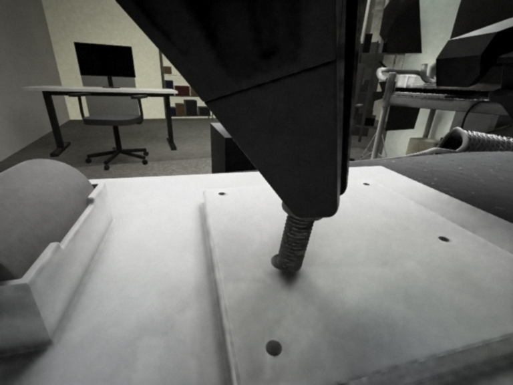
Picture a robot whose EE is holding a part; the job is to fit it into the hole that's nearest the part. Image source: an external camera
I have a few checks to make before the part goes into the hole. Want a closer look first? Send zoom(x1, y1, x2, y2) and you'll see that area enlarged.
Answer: zoom(240, 180, 350, 290)
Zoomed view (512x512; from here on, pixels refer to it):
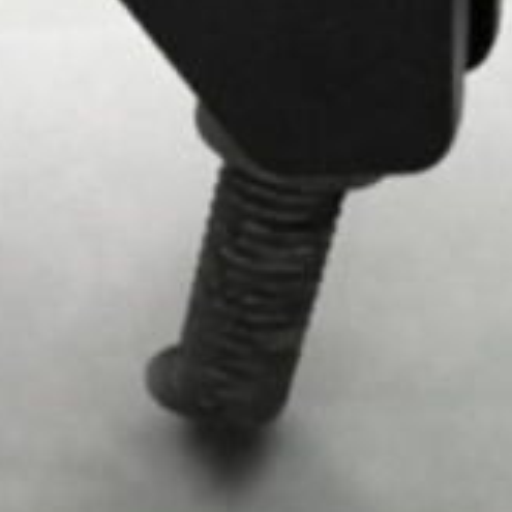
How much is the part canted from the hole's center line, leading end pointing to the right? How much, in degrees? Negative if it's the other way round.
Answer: -7
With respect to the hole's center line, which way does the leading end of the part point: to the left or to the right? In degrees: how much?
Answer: left, 7 deg
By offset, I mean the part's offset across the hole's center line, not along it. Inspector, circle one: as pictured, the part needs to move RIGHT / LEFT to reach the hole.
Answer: Left
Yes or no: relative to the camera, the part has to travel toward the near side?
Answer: No
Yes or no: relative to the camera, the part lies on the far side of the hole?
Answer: No
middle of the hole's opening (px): (205, 379)
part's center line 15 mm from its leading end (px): (273, 211)
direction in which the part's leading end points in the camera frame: [-0.15, 0.90, 0.42]
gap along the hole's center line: 2 mm
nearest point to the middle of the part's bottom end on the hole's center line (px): (207, 357)
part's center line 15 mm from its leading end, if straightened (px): (247, 205)
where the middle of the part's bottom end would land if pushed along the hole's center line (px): (225, 413)
